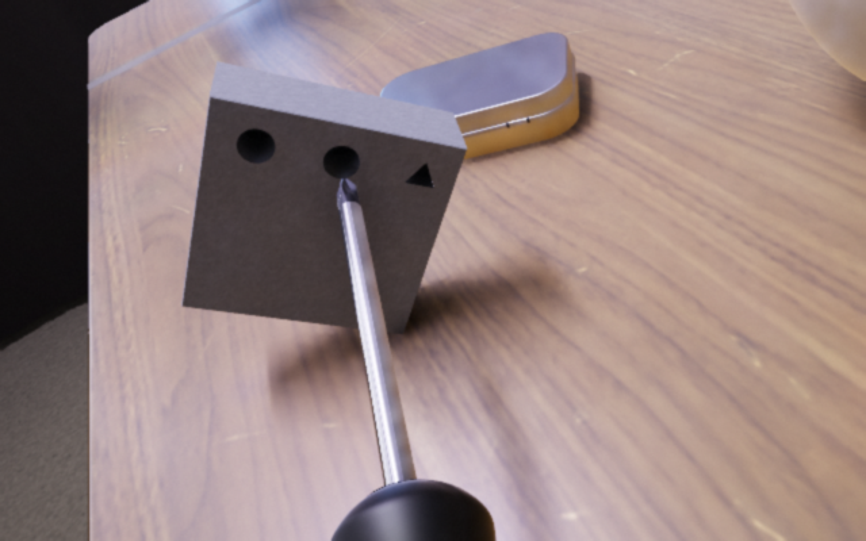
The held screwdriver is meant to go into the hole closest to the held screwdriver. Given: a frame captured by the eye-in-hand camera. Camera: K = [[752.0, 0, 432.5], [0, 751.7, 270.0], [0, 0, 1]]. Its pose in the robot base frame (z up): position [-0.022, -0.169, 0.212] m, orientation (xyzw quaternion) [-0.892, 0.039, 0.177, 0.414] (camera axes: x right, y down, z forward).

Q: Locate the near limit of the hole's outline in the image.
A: [339, 145]

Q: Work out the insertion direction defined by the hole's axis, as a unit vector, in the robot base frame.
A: [-0.24, 0.97, 0.00]

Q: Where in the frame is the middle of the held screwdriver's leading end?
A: [344, 180]

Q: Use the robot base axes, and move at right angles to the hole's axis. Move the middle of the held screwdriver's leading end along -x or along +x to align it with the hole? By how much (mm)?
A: 1.6 mm -x

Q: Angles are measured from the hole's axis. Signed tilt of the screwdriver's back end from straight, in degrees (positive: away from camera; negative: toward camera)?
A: +6°

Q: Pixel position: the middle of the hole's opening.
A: [341, 162]

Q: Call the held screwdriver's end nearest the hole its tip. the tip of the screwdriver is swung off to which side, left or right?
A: left

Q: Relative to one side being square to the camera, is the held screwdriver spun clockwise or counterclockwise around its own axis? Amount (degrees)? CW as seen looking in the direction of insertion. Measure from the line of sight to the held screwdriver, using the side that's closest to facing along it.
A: 21° clockwise

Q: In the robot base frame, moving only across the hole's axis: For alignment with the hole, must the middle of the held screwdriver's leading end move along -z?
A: yes

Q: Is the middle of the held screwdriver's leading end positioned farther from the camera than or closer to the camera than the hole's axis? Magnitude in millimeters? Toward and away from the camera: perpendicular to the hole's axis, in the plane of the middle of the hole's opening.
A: 4.1 mm closer

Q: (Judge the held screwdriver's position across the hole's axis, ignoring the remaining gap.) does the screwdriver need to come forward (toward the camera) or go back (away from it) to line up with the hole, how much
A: back, 4.1 mm

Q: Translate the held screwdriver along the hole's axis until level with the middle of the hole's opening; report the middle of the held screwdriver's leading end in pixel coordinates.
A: [341, 150]

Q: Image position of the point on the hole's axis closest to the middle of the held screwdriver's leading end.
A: [344, 193]

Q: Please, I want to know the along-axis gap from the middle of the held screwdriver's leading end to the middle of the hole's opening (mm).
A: 18.2
